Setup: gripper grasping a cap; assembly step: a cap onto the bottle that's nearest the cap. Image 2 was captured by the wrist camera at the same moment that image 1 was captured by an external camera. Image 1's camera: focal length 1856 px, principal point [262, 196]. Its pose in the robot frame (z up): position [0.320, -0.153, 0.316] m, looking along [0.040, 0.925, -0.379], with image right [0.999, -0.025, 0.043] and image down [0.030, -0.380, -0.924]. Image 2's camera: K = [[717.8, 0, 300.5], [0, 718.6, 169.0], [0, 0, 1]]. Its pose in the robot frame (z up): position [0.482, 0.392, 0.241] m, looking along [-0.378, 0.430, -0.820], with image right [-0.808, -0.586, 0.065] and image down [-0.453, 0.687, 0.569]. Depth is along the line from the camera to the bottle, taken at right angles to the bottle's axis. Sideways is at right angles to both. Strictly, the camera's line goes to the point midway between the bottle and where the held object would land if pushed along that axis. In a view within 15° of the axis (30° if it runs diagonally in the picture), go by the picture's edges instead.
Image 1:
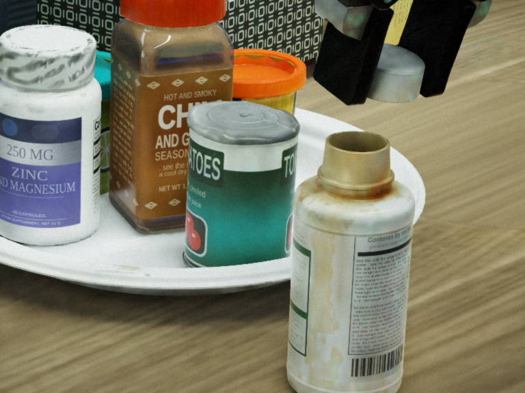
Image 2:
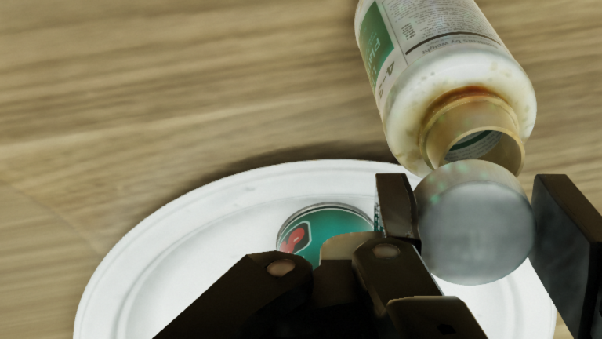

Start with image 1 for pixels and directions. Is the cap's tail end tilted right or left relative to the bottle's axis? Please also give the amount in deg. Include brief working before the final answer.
Leading end at [379, 86]
10 mm back along its center line: [385, 60]
If it were straight, that would be at [381, 58]
The difference has a component of 4.9 px right
At about 2.94 px/mm, that's 4.9 / 2.94 = 1.7 mm
Its tail end leans asin(1.7 / 10) = 10° that way, so its leading end points left
=> Right, 10 deg
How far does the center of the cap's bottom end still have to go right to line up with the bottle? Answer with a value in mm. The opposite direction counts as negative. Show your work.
Leading end at [379, 86], bottle at [357, 141]
Gap along the axis ≈ 18.1 mm
Pushed straight on, it lands at [375, 136]
Its miss has a component of 17.4 px right
Scale that way ≈ 2.91 px/mm
Offset = 17.4 / 2.91 = 6.0 mm
=> -6.0
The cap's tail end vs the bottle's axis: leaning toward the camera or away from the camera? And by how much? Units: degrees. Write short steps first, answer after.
Leading end at [379, 86]
10 mm back along its center line: [385, 60]
If it were straight, that would be at [381, 58]
The difference has a component of 0.6 px toward the camera
At about 0.9 px/mm, that's 0.6 / 0.9 = 0.7 mm
Its tail end leans asin(0.7 / 10) = 4° that way, so its leading end points away from the camera
=> Toward, 4 deg
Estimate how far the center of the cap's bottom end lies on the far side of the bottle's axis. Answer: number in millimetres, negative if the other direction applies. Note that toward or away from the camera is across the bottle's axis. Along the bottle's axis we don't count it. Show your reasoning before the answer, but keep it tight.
Image 1: leading end at [379, 86], bottle at [357, 141]
Image 2: leading end at [465, 212], bottle at [482, 164]
Let g be the gap along the axis, d the offset away from image 1's camera, and s the offset to the right in image 1
s ≈ 6.0 mm
In image 1 it looks 19.2 mm out along the axis: 0.94 g + 0.35 d = 19.2
In image 2 it looks -8.1 mm across the axis (right is positive): -0.94 d - 0.34 s = -8.1
Solving: g = 18.0 mm, d = 6.4 mm
=> 6.4
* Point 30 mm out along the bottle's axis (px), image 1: [363, 58]
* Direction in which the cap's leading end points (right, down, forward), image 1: [-0.20, 0.87, 0.44]
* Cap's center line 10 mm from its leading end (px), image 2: [474, 234]
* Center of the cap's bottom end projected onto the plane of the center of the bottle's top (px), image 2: [447, 168]
